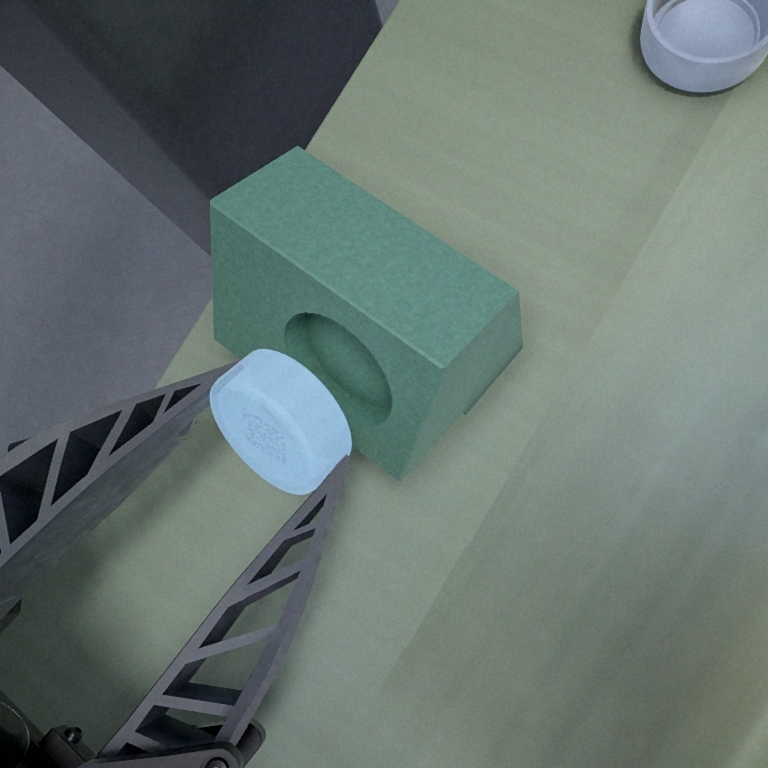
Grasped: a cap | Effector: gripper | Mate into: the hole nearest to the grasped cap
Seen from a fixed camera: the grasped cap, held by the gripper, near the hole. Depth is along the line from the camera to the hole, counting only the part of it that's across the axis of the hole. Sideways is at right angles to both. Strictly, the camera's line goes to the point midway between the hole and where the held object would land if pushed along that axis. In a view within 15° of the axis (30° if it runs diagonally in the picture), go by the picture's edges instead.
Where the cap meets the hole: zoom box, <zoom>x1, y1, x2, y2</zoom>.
<zoom>180, 250, 420, 490</zoom>
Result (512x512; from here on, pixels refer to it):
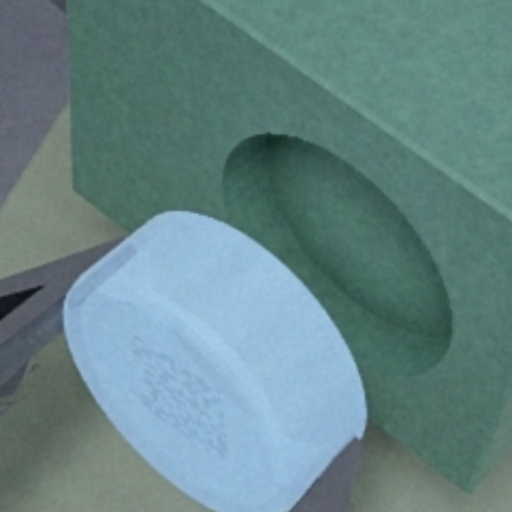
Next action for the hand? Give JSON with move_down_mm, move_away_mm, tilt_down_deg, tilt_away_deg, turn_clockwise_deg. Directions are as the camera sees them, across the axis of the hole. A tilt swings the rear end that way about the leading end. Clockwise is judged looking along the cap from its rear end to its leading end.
{"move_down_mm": -0.1, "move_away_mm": -0.1, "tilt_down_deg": 1, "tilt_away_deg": 1, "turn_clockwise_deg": 0}
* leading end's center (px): (250, 336)
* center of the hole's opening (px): (333, 259)
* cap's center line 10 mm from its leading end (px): (185, 393)
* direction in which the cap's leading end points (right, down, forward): [0.61, -0.57, 0.55]
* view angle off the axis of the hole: 59.2°
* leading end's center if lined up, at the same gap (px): (249, 335)
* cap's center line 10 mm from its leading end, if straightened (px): (186, 394)
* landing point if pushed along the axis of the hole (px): (333, 260)
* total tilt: 0.8°
